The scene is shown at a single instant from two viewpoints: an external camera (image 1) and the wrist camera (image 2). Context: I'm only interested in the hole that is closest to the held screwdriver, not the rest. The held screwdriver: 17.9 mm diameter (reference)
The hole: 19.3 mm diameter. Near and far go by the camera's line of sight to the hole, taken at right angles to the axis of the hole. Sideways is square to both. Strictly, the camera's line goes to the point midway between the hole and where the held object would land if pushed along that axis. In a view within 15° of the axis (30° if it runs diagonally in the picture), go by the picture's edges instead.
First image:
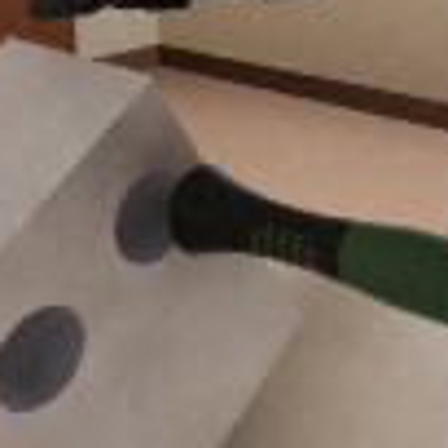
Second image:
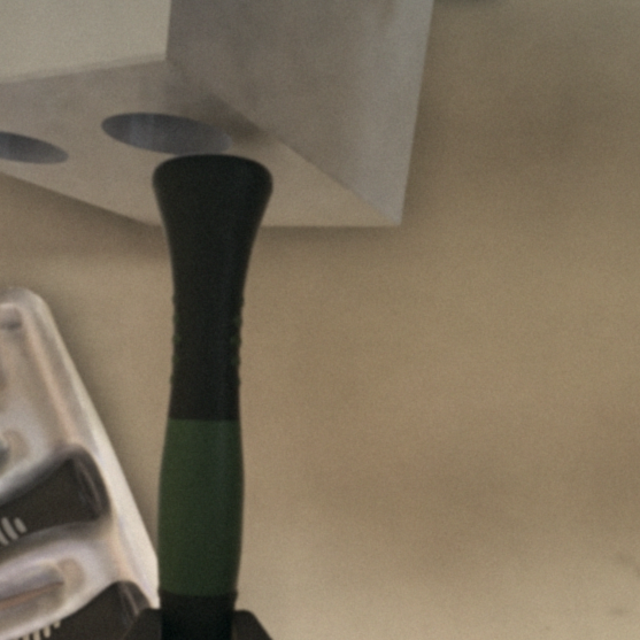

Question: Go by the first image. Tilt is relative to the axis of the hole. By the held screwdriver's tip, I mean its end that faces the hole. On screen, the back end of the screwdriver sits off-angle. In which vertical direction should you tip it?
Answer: Down

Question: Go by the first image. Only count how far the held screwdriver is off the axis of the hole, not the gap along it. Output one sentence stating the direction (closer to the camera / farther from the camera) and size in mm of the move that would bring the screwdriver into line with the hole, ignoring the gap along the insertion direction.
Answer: Move it 5 mm closer to the camera.

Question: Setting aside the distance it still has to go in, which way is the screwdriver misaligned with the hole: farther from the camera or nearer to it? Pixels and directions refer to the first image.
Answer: Farther

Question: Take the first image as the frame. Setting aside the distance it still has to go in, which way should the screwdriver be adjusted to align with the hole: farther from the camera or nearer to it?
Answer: Nearer

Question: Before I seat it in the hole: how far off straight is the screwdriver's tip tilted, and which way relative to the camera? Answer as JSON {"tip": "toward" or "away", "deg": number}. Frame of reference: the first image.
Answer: {"tip": "toward", "deg": 2}

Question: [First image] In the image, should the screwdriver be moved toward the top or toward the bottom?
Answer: Bottom

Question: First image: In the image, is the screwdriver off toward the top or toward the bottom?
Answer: Top

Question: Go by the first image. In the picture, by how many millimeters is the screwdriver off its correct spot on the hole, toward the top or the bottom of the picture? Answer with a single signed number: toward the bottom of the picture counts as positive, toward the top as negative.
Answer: -5 mm
